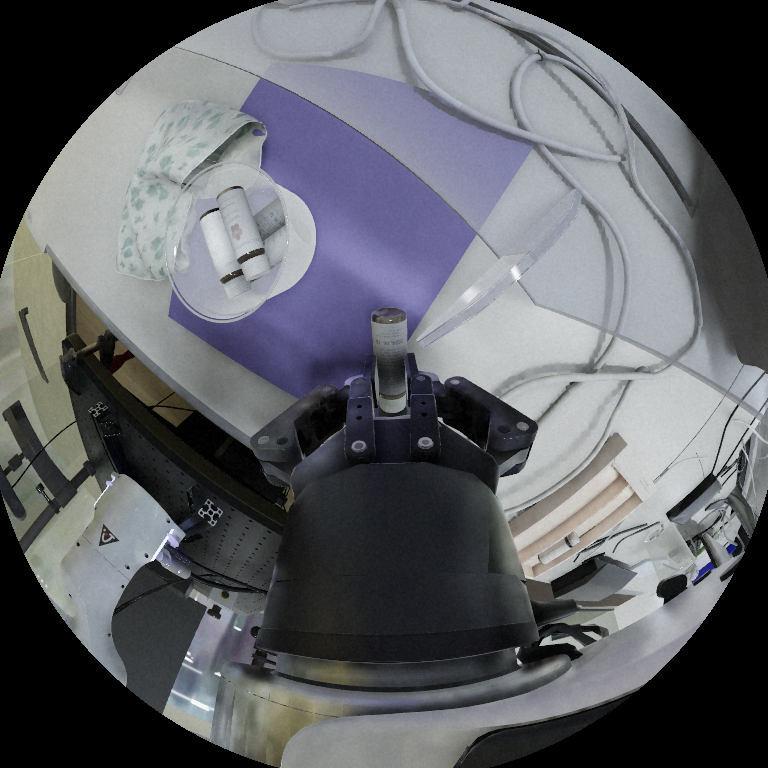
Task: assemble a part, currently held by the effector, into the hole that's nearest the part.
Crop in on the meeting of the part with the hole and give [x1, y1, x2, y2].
[300, 280, 470, 450]
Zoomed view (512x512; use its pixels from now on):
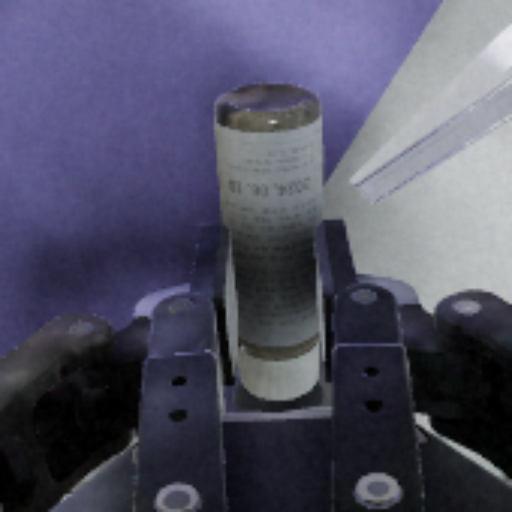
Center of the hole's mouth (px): (278, 395)
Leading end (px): (279, 376)
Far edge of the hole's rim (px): (277, 371)
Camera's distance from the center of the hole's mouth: 22.3 cm
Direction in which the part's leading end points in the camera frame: [0.05, 0.83, 0.56]
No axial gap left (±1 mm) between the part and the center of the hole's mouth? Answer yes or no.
No
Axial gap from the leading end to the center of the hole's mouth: 5.4 mm
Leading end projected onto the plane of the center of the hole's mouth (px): (280, 393)
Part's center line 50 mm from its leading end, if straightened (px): (272, 198)
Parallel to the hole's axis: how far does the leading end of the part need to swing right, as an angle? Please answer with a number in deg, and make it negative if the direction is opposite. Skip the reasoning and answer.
0
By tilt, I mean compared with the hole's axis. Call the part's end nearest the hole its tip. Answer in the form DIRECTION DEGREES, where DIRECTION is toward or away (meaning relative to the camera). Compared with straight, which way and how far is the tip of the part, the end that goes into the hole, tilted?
away 8
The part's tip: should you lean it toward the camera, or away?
toward
